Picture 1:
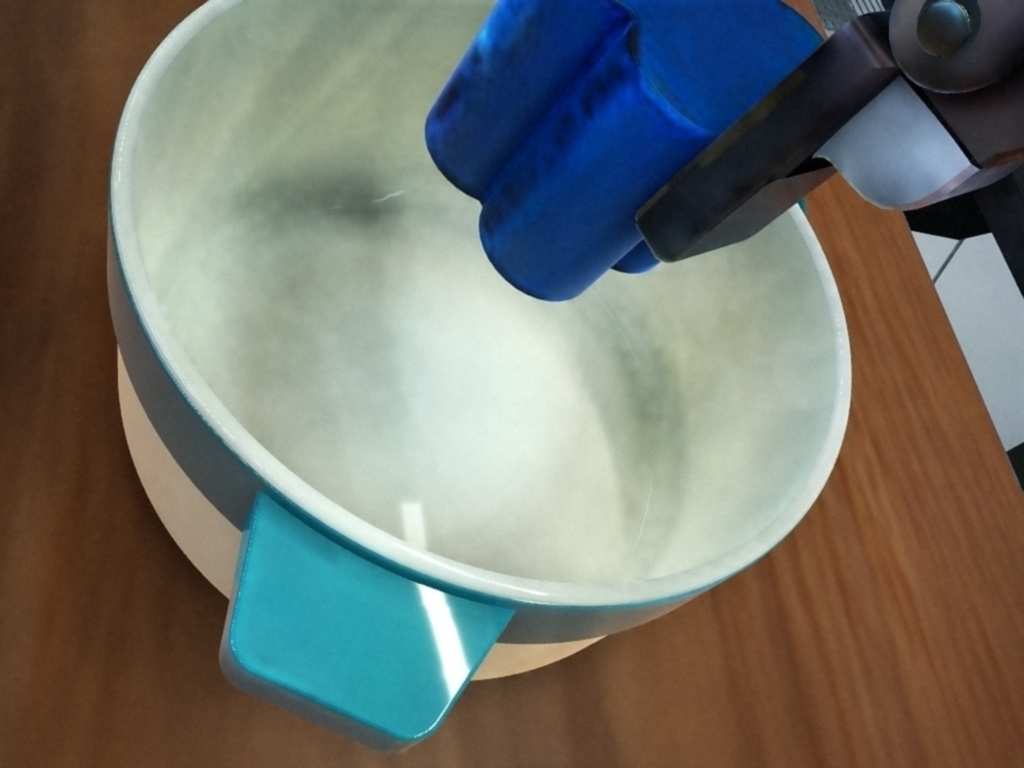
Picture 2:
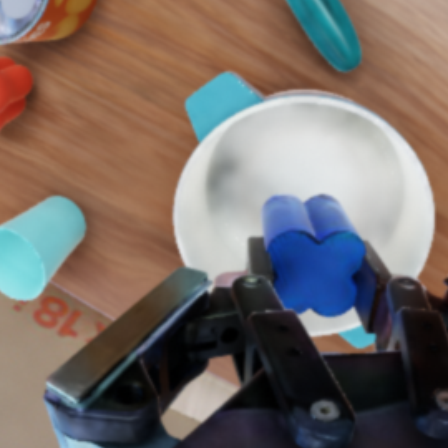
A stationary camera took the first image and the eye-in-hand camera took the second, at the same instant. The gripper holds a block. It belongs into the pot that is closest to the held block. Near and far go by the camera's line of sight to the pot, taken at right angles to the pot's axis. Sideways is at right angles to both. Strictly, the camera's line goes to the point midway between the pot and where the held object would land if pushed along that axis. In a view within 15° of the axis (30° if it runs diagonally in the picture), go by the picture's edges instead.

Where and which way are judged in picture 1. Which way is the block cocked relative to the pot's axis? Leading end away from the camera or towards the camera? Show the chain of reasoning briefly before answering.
If it were straight, the block would be seen about 50° from end-on
It's seen about 47° from end-on
Its rear end leans 50 - 47 = 3° towards the camera, so its leading end points away from the camera
So: Away
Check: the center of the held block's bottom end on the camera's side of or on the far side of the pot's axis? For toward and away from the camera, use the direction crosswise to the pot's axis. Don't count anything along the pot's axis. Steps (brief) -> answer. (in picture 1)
Picture 1: leading end at (550, 186), pot at (529, 222)
Picture 2: leading end at (300, 232), pot at (303, 231)
Let g be the gap along the axis, d the offset away from picture 1's camera, and s the offset to the right in picture 1
s ≈ -0.1 mm
In picture 1 it looks 6.4 mm out along the axis: 0.73 g + 0.68 d = 6.4
In picture 2 it looks 0.1 mm out along the axis: 0.42 g - 0.81 d - 0.41 s = 0.1
Solving: g = 6.0 mm, d = 3.0 mm
So: Far side
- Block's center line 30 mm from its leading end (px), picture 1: (663, 59)
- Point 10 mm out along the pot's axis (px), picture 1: (554, 180)
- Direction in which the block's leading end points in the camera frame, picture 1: [-0.46, 0.38, 0.80]
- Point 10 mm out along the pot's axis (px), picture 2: (303, 241)
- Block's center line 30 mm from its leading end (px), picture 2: (310, 263)
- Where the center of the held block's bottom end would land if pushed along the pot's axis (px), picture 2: (300, 226)
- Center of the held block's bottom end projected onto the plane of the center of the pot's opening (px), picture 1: (535, 211)
